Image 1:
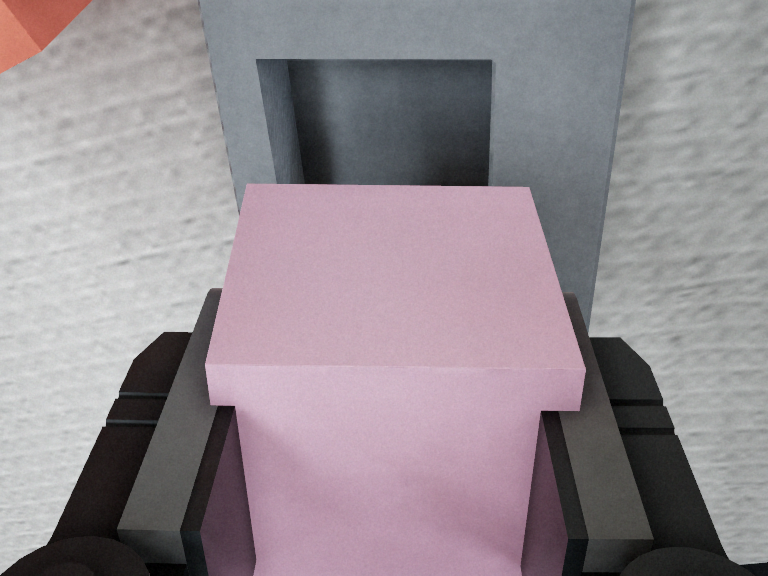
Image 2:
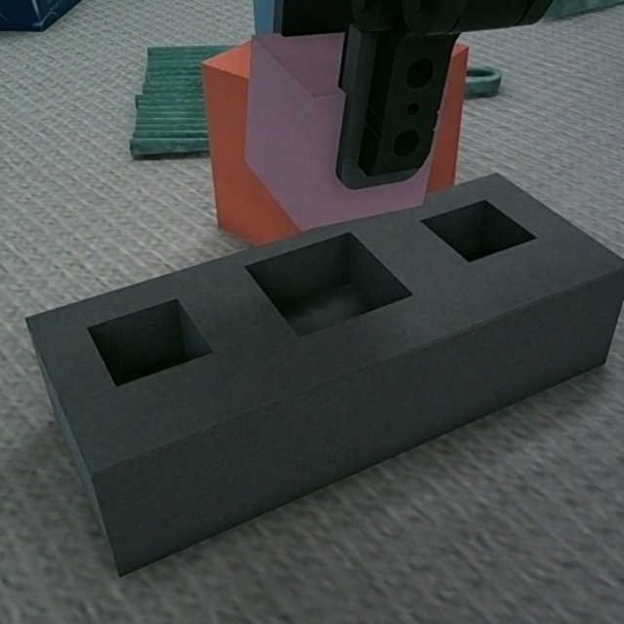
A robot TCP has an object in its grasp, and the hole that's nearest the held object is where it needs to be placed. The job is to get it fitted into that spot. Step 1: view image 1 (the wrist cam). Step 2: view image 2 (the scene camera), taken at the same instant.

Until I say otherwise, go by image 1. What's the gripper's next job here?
Swing the object's rear end 3° left and 6° to the far side, pivoting on its leading end. Move the object 4.3 mm left. Then push it straight in.

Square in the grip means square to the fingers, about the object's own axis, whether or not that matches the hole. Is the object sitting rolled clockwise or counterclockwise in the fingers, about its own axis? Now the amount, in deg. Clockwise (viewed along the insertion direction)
1° counterclockwise

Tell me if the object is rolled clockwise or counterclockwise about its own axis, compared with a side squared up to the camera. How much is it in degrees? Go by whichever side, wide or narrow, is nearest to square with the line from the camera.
2° counterclockwise
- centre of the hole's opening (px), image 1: [381, 164]
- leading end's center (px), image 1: [391, 301]
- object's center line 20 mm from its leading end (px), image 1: [388, 401]
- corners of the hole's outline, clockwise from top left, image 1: [255, 59], [497, 55], [489, 255], [286, 253]
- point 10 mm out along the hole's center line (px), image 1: [375, 196]
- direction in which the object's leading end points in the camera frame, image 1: [0.02, -0.56, 0.83]
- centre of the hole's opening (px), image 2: [326, 279]
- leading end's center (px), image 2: [332, 182]
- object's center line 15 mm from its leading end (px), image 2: [339, 130]
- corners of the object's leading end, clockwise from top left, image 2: [243, 159], [359, 141], [425, 205], [300, 230]
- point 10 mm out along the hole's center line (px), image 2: [326, 251]
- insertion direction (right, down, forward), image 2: [0.01, 0.78, 0.63]
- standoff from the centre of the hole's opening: 34.9 mm
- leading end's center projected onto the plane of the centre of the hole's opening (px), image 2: [332, 288]
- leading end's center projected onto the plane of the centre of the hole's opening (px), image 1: [406, 167]

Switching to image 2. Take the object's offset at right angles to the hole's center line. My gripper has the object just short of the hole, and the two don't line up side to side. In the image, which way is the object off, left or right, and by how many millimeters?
Right, 1.5 mm

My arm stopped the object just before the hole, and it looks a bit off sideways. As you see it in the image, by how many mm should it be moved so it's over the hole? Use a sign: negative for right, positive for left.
+1.5 mm
